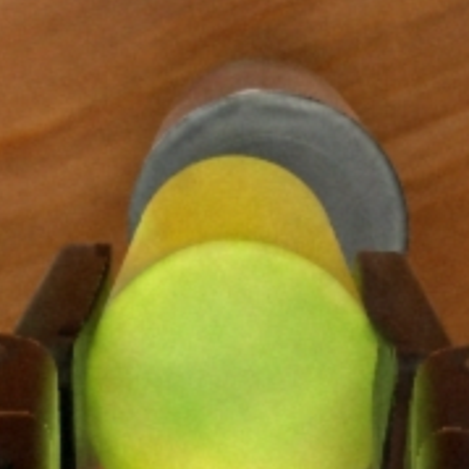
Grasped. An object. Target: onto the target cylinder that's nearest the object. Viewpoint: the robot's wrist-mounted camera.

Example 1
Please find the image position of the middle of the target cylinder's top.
[268, 231]
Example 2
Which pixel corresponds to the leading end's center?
[234, 253]
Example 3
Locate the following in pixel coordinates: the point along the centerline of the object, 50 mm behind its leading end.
[234, 362]
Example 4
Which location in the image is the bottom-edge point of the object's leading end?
[234, 351]
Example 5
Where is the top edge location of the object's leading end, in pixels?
[234, 154]
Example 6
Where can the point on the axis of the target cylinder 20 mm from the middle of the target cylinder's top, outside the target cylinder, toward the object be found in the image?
[272, 266]
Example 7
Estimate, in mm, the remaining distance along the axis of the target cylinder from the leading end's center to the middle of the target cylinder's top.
Unclear when looking along the axis: about 0 to 19 mm. A side view would settle it.
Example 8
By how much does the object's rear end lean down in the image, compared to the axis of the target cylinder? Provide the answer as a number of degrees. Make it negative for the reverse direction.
-1
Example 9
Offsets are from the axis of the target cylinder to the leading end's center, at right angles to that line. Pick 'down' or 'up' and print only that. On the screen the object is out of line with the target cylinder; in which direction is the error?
down
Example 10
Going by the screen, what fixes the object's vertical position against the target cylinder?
Bring it higher
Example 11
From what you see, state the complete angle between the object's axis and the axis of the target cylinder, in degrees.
1°
